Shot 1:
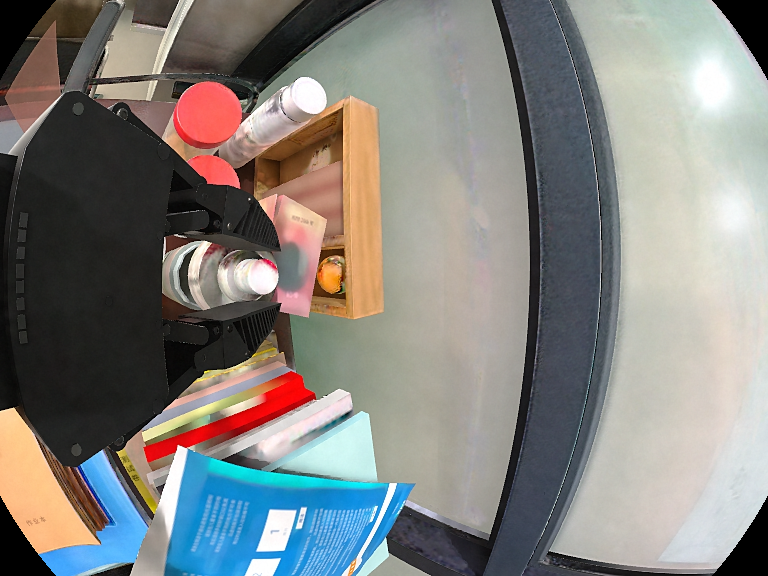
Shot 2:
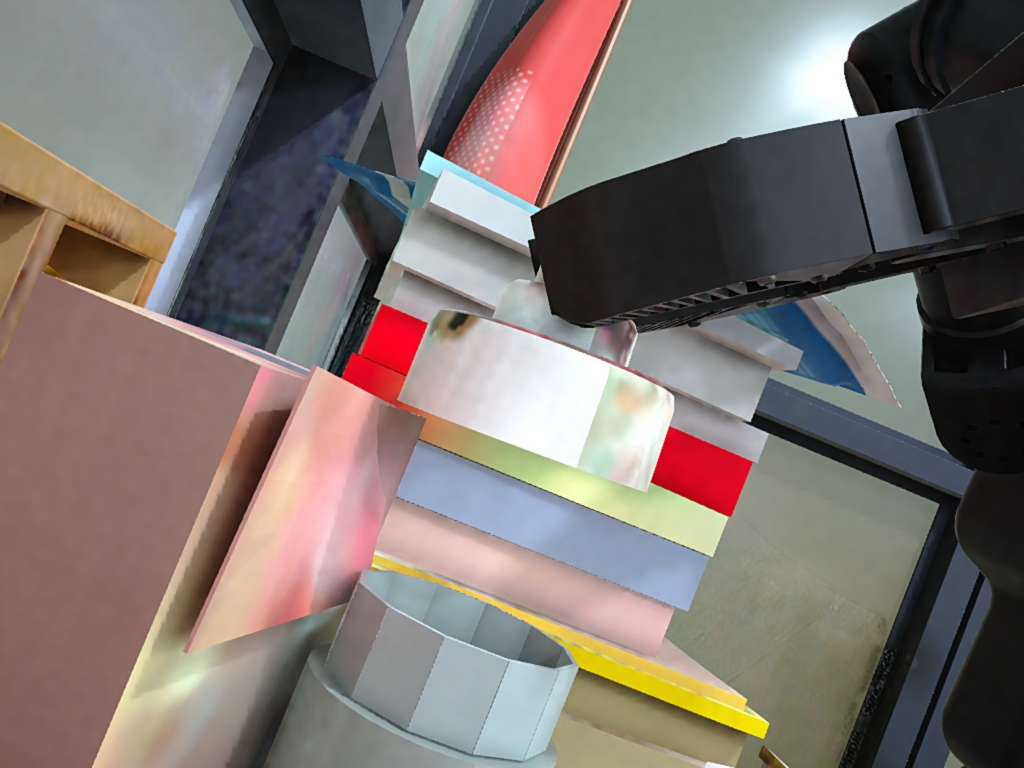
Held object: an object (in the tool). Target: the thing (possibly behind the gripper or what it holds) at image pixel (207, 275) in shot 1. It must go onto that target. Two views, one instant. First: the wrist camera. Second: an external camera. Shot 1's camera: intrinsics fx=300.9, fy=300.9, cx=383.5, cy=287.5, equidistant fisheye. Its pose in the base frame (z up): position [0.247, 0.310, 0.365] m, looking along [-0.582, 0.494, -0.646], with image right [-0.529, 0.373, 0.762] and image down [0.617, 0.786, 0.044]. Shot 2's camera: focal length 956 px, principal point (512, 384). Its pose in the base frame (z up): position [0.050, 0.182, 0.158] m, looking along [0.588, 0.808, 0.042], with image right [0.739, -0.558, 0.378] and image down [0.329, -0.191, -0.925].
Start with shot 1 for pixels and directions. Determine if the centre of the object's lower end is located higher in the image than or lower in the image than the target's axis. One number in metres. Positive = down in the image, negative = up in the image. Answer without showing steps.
-0.0006
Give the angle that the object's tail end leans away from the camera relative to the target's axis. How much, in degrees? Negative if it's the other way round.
2
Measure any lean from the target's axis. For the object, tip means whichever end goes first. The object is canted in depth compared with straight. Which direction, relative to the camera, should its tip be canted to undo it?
Away from the camera
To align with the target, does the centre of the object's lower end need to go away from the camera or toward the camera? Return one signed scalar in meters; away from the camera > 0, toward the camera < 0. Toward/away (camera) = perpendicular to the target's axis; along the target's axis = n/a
-0.0036
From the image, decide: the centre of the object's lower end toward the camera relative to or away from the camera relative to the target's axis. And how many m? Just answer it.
Away, 0.0036 m
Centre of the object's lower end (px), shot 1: (228, 275)
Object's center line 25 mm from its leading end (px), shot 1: (242, 276)
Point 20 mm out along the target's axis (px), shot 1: (214, 276)
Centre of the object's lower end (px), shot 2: (521, 445)
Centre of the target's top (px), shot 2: (468, 617)
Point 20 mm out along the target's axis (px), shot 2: (501, 536)
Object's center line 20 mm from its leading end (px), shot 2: (551, 365)
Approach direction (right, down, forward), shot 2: [-0.38, 0.92, -0.04]
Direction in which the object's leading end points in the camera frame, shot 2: [-0.35, 0.94, -0.04]
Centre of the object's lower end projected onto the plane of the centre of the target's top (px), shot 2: (454, 611)
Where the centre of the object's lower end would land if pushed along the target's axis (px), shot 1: (211, 275)
